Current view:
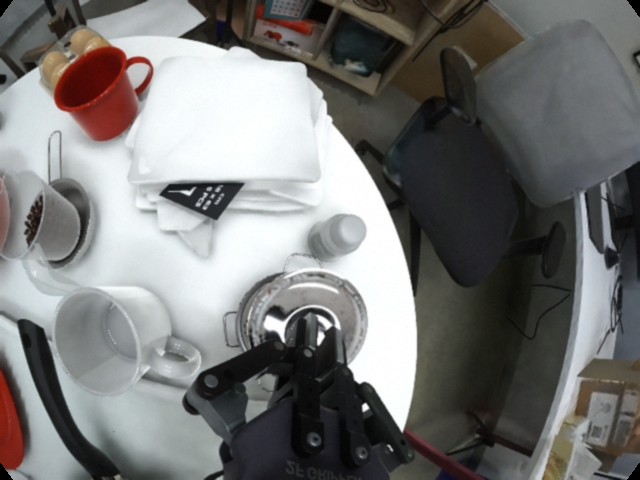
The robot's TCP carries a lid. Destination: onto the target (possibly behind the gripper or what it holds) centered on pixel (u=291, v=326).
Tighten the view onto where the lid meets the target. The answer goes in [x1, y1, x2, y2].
[150, 200, 350, 400]
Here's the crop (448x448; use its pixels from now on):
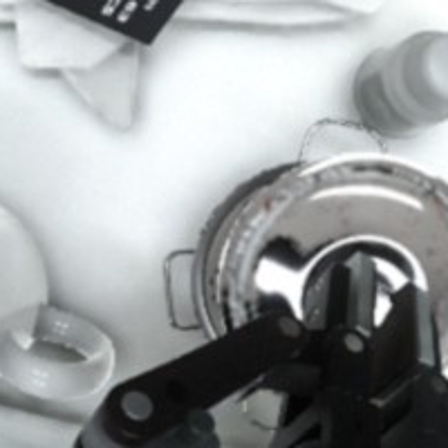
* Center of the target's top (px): (316, 283)
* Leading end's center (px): (358, 288)
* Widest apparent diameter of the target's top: 244 px
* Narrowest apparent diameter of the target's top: 238 px
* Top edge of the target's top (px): (317, 158)
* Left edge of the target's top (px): (190, 283)
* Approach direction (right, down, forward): [-0.30, 0.16, 0.94]
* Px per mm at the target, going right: 2.4
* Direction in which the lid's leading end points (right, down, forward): [-0.23, -0.01, 0.97]
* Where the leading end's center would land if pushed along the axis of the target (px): (335, 275)
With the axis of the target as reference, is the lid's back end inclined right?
No
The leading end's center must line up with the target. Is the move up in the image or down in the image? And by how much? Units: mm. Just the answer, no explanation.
Down, 3.2 mm
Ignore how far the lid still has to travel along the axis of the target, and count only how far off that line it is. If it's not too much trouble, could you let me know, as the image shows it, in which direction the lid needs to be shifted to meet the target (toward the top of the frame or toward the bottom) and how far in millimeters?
Toward the bottom of the frame, 3.2 mm
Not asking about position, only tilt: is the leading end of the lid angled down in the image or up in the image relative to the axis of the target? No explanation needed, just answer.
Up
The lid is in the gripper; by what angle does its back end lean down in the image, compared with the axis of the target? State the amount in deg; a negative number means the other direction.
+10
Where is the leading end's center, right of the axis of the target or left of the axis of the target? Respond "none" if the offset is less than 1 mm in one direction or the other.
Right
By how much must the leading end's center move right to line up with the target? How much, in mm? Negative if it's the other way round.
-7.7
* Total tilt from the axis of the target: 11 degrees
